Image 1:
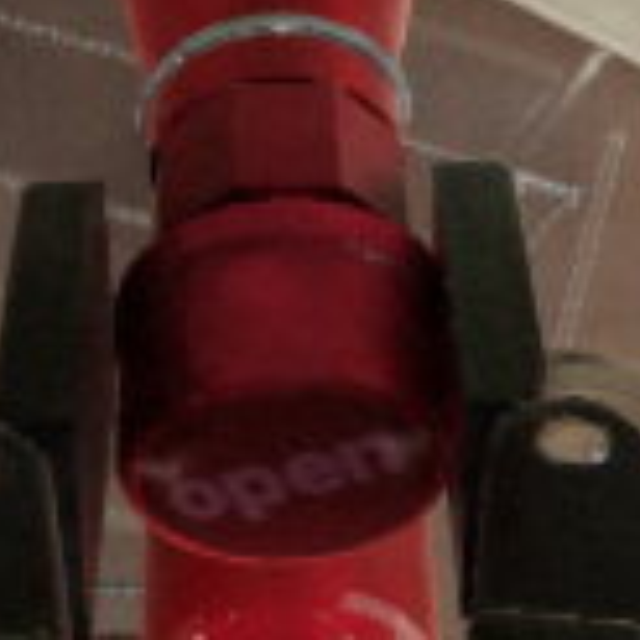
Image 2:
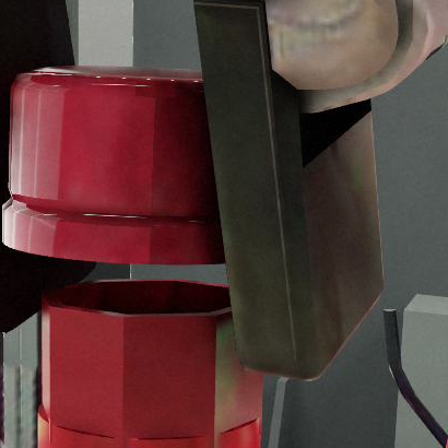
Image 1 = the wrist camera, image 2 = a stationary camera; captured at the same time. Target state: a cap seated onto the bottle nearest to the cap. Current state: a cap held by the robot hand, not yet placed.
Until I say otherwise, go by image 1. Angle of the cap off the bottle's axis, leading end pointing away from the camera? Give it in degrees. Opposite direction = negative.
-1
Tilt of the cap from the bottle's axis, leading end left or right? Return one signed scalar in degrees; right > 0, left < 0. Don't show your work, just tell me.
1
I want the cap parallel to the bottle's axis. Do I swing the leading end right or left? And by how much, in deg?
left, 1°
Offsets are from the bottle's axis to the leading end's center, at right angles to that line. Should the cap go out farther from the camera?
Yes
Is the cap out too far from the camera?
No
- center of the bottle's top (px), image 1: [281, 268]
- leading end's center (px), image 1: [282, 307]
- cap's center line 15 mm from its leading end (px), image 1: [287, 454]
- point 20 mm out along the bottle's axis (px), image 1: [290, 456]
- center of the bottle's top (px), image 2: [152, 296]
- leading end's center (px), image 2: [144, 244]
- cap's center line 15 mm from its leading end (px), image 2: [149, 98]
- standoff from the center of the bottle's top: 5.8 mm
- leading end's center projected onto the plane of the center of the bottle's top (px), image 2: [143, 298]
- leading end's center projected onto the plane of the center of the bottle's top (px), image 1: [280, 255]
